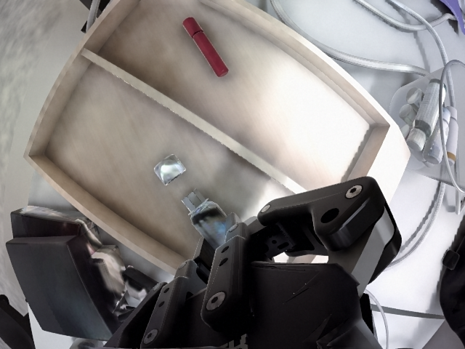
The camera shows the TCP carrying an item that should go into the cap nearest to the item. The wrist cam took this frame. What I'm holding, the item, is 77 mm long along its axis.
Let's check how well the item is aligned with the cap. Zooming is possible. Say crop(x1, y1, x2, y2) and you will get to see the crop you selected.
crop(120, 140, 240, 260)
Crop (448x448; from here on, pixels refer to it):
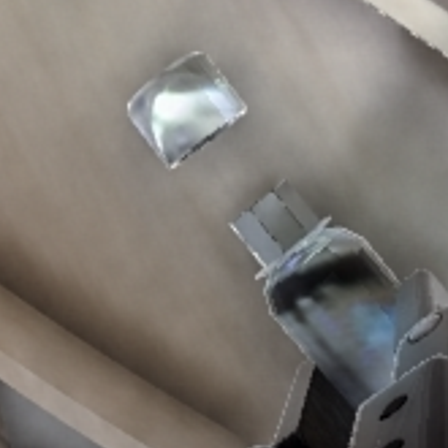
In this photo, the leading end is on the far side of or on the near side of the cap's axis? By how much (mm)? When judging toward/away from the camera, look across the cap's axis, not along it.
Hard to tell from this view: somewhere between 7.0 mm to the near side and 22.0 mm to the far side. A closer look or another angle would help.
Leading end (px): (257, 202)
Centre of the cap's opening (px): (208, 138)
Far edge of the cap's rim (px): (210, 140)
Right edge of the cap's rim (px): (241, 112)
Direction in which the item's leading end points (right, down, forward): [-0.62, -0.78, -0.06]
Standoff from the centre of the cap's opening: 14.2 mm
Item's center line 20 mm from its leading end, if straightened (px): (327, 288)
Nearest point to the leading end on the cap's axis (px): (257, 202)
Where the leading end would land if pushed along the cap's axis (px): (208, 139)
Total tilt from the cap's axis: 1°
